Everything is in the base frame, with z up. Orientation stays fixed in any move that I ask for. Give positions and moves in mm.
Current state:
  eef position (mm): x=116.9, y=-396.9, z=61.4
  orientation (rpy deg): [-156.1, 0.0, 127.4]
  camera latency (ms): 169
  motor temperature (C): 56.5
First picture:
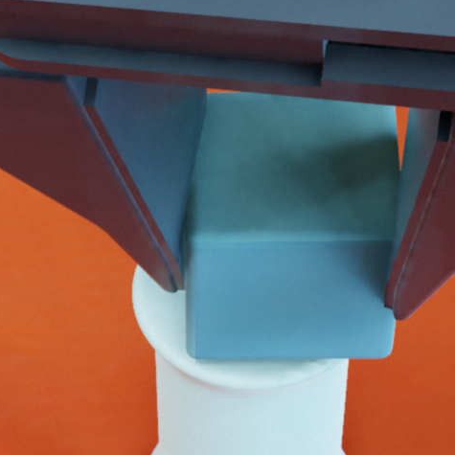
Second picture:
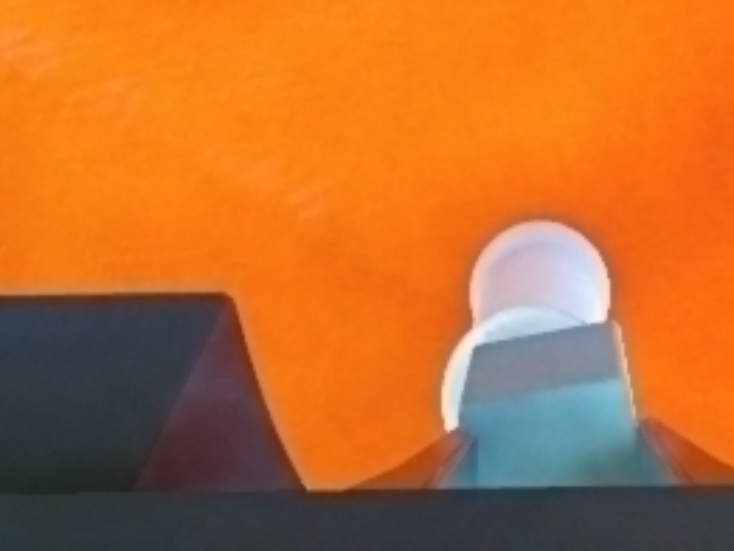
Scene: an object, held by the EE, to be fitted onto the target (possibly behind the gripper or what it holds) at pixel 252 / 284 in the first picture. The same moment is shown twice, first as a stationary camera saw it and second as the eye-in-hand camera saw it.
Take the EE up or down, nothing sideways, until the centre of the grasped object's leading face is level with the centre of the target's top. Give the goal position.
x=116.9, y=-396.9, z=60.9

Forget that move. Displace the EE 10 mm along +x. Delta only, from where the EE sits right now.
x=10.0, y=0.0, z=0.0
